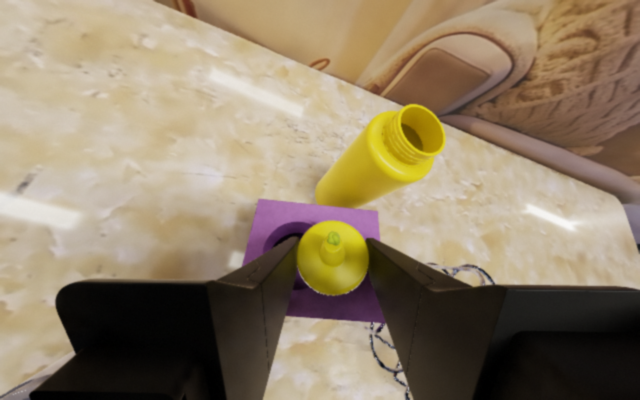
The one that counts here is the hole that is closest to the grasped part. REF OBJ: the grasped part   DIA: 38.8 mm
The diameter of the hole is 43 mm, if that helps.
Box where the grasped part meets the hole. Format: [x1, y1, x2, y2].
[250, 170, 460, 380]
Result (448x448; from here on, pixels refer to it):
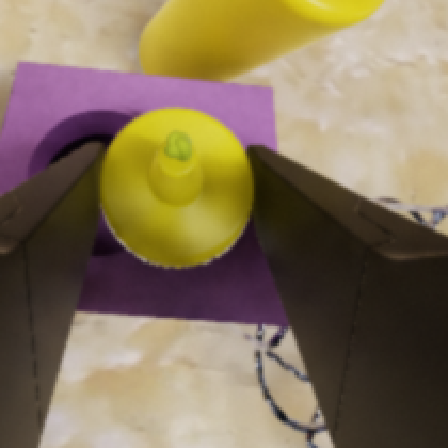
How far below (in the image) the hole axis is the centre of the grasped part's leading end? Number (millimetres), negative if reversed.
+5.4
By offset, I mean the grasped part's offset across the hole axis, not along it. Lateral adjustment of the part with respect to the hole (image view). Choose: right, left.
Left
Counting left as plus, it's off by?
-21.2 mm
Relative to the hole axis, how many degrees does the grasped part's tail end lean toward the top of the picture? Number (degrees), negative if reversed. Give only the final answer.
-1
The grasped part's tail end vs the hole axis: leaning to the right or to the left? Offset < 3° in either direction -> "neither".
left
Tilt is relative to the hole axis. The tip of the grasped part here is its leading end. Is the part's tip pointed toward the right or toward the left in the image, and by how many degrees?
Toward the right, 8°
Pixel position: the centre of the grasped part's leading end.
(175, 189)
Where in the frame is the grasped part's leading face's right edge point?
(246, 189)
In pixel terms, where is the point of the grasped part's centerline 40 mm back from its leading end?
(177, 152)
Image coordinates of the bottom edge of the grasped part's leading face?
(177, 268)
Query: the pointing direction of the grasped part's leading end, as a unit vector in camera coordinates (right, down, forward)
[0.05, 0.45, 0.89]
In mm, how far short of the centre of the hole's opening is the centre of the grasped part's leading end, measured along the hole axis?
Hard to tell when looking along the axis: probably 5 to 19 mm. A look from the side would help.
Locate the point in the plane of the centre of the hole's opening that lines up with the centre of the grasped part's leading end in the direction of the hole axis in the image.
(169, 196)
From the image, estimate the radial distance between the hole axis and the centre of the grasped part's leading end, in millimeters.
21.9 mm
